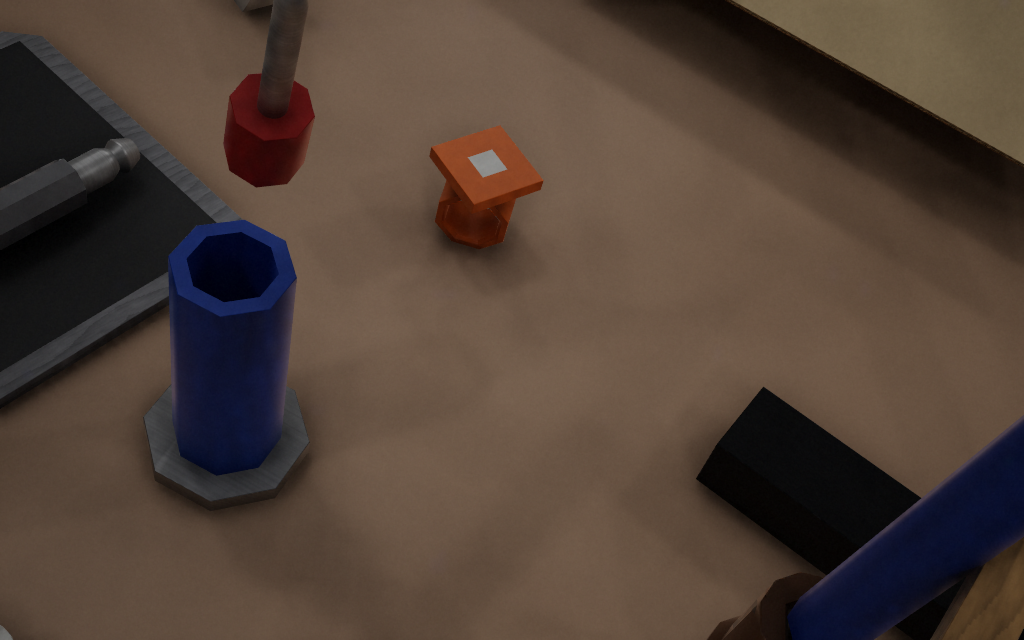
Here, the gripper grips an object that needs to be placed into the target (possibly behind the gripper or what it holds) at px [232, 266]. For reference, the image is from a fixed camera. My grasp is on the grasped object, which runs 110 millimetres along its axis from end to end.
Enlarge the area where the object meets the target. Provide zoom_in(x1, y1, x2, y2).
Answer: zoom_in(150, 0, 620, 470)
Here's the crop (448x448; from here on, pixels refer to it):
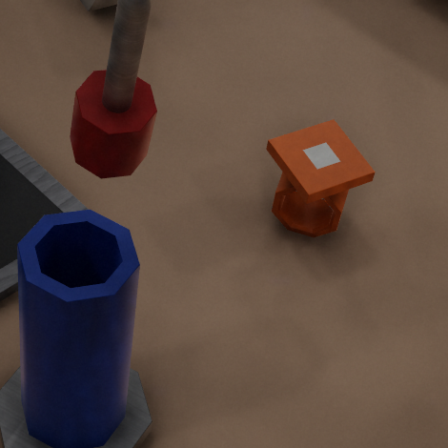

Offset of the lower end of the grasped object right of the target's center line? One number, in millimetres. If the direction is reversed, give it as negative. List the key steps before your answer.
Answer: Leading end at x=108, y=146, target at x=78, y=253
Gap along the axis ≈ 30.5 mm
Pushed straight in, it lands at x=103, y=224
Its miss has a component of 23.5 px right
Scale that way ≈ 3.81 px/mm
Offset = 23.5 / 3.81 = 6.2 mm
Final answer: +6.2

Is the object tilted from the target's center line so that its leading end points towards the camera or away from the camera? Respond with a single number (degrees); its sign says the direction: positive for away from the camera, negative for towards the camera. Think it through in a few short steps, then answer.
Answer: If it were straight, the object would be seen about 44° from end-on
It's seen about 32° from end-on
Its back end leans 44 - 32 = 12° towards the camera, so its leading end points away from the camera
Final answer: +12

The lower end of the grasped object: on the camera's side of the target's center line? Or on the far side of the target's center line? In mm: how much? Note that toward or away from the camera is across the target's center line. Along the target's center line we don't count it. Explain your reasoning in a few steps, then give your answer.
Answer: Leading end at x=108, y=146, target at x=78, y=253
Gap along the axis ≈ 30.5 mm
Pushed straight in, it lands at x=103, y=224
Its miss has a component of 30.5 px away from the camera
Scale that way ≈ 2.88 px/mm
Offset = 30.5 / 2.88 = 10.6 mm
Final answer: far side, 10.6 mm

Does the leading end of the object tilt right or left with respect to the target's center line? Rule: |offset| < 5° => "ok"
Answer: ok
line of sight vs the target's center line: 39°
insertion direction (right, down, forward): [-0.19, 0.59, 0.78]
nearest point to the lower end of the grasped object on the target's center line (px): x=81, y=176
